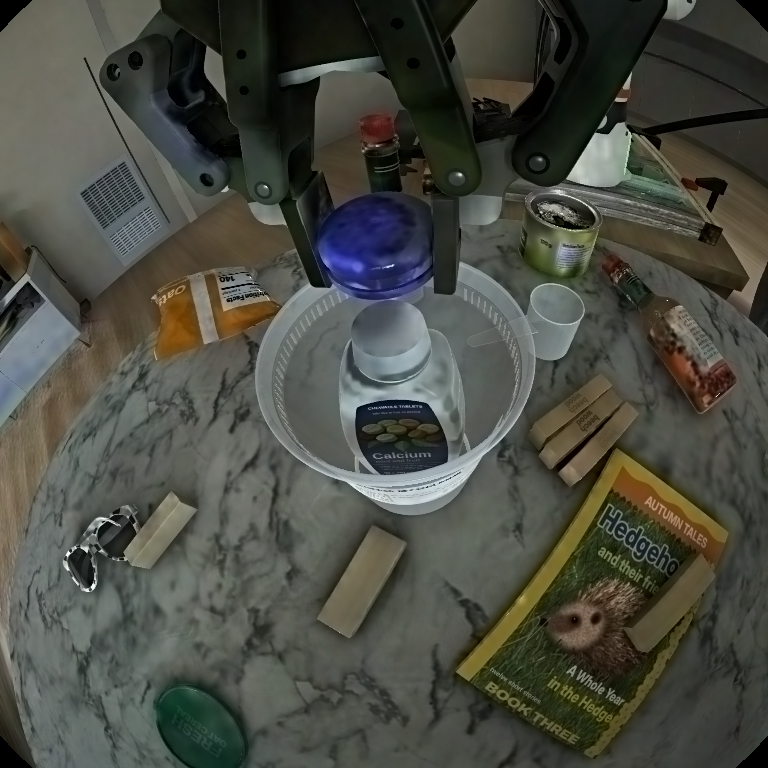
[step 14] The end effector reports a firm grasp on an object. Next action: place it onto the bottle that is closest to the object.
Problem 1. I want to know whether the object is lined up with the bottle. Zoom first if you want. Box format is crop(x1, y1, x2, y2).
crop(280, 150, 540, 410)
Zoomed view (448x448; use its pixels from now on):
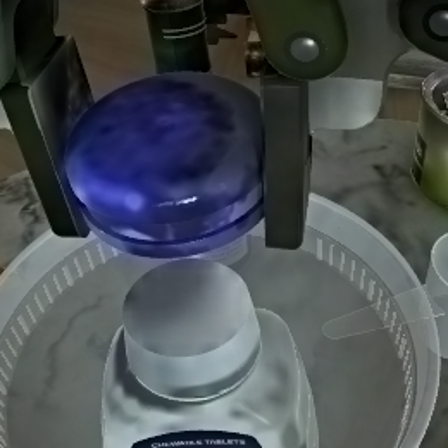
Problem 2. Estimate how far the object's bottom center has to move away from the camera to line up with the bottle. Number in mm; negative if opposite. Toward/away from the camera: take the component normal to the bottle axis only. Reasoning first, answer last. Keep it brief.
Bottom at (178, 182), bottle at (185, 304)
Gap along the axis ≈ 33.0 mm
Pushed straight on, it lands at (197, 291)
Its miss has a component of 10.2 px away from the camera
Scale that way ≈ 3.14 px/mm
Offset = 10.2 / 3.14 = 3.2 mm
So: -3.2
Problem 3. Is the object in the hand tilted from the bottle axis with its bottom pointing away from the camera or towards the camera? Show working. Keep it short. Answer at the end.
Bottom at (178, 182)
10 mm back along its center line: (170, 145)
If it were straight, that would be at (171, 141)
The difference has a component of 2.7 px towards the camera
At about 2.88 px/mm, that's 2.7 / 2.88 = 0.9 mm
Its tail end leans asin(0.9 / 10) = 5° that way, so its bottom points away from the camera
So: away
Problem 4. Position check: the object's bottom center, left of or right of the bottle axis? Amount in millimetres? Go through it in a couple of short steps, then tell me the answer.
Bottom at (178, 182), bottle at (185, 304)
Gap along the axis ≈ 33.0 mm
Pushed straight on, it lands at (197, 291)
Its miss has a component of 14.2 px right
Scale that way ≈ 4.24 px/mm
Offset = 14.2 / 4.24 = 3.3 mm
So: right, 3.3 mm
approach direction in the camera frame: [0.14, 0.52, 0.84]
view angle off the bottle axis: 42 deg
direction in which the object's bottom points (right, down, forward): [0.16, 0.44, 0.89]
